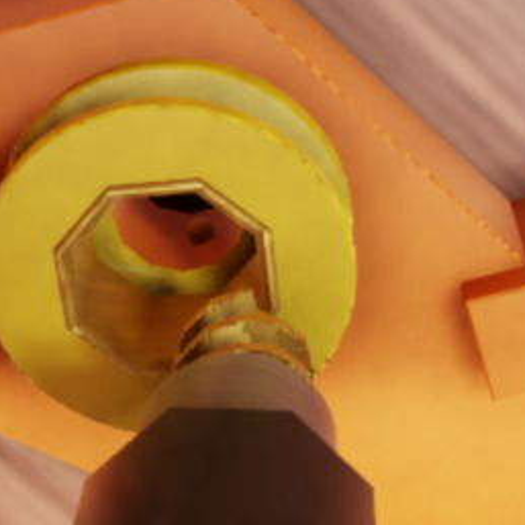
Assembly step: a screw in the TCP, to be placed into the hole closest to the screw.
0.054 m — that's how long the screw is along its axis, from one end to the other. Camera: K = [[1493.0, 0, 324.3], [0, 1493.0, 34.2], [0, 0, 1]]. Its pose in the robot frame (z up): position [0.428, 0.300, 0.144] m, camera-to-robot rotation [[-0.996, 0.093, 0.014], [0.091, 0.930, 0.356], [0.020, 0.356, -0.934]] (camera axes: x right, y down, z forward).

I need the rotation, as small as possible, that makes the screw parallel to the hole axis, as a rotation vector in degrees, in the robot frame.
[-4, 0, 0]

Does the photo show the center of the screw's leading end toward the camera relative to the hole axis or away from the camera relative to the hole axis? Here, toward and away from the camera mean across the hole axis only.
away

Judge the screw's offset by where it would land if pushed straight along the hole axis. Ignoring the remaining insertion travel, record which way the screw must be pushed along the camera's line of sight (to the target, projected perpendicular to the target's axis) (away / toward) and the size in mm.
Toward, 5 mm

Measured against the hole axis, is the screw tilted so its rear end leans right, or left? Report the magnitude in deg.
1 degree left

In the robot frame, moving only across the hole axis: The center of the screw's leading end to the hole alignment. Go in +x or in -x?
+x

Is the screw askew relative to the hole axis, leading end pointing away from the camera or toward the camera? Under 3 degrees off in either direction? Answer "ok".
away

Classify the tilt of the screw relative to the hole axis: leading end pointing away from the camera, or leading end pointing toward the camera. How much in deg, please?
4 degrees away

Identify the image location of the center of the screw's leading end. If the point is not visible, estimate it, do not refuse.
(246, 346)

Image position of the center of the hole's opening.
(167, 281)

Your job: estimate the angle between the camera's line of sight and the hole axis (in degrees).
31

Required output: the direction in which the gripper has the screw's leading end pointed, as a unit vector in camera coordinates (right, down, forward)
[-0.01, -0.28, 0.96]

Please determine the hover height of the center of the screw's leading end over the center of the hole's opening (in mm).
2

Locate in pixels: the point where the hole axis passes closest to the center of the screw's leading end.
(165, 293)

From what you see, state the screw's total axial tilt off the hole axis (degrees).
4
